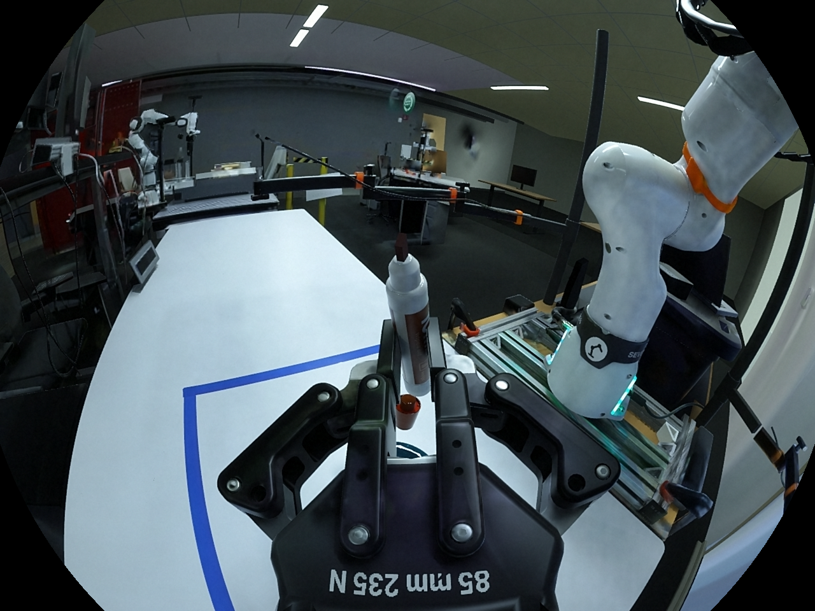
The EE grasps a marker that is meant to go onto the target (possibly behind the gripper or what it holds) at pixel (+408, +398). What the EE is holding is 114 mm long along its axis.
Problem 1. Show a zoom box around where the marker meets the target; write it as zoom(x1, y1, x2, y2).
zoom(370, 330, 470, 430)
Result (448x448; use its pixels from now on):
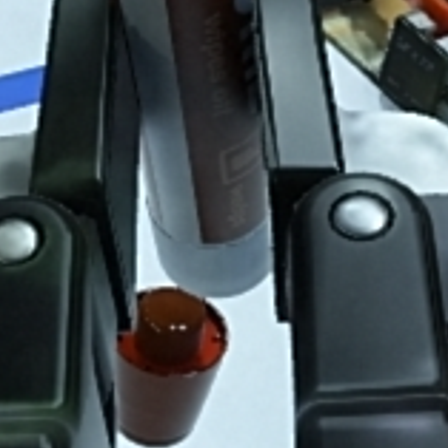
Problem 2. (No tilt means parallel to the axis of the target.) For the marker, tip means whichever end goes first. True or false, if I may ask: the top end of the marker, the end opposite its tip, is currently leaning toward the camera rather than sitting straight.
True
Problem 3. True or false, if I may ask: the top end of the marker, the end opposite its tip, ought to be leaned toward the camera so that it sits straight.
False
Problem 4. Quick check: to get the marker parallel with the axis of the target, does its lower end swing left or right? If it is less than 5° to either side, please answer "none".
left
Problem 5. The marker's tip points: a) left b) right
b
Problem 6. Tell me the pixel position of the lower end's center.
(218, 244)
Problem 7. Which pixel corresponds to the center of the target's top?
(173, 307)
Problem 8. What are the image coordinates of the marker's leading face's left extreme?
(157, 236)
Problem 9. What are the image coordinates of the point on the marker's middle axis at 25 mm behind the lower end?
(207, 158)
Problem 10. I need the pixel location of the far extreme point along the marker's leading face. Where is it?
(225, 190)
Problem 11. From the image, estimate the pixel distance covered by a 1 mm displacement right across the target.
6.6
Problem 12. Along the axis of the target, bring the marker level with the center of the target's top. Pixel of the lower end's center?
(205, 309)
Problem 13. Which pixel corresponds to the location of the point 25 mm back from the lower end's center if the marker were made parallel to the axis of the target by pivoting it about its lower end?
(244, 114)
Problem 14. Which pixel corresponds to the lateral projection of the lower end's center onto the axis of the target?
(185, 241)
